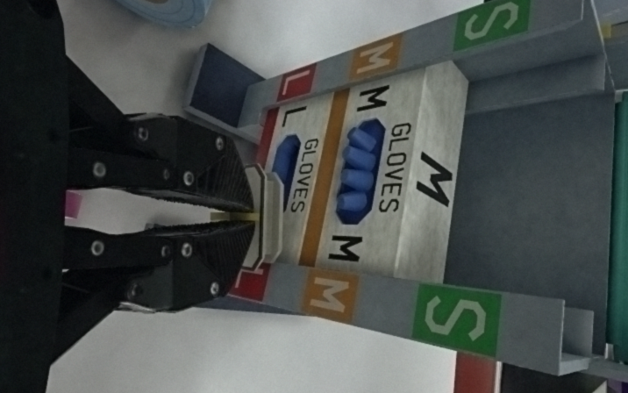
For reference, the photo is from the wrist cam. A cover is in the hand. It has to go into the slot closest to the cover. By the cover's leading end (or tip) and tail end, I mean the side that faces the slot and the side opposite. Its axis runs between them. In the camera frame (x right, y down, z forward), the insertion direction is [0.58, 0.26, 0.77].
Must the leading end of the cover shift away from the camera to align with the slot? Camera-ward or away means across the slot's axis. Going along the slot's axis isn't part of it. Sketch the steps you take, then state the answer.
Leading end at (269, 217), slot at (280, 176)
Gap along the axis ≈ 11.1 mm
Pushed straight in, it lands at (285, 222)
Its miss has a component of 21.0 px toward the camera
Scale that way ≈ 0.98 px/mm
Offset = 21.0 / 0.98 = 21.4 mm
Answer: Yes
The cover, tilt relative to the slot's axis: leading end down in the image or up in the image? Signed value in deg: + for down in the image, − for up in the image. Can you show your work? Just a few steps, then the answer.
Leading end at (269, 217)
20 mm back along its center line: (236, 216)
If it were straight, that would be at (238, 207)
The difference has a component of 8.8 px down in the image
At about 1.93 px/mm, that's 8.8 / 1.93 = 4.6 mm
Its tail end leans asin(4.6 / 20) = 13° that way, so its leading end points up in the image
Answer: -13
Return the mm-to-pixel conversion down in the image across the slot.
1.6
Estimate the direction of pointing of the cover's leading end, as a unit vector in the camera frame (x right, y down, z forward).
[0.63, 0.04, 0.77]
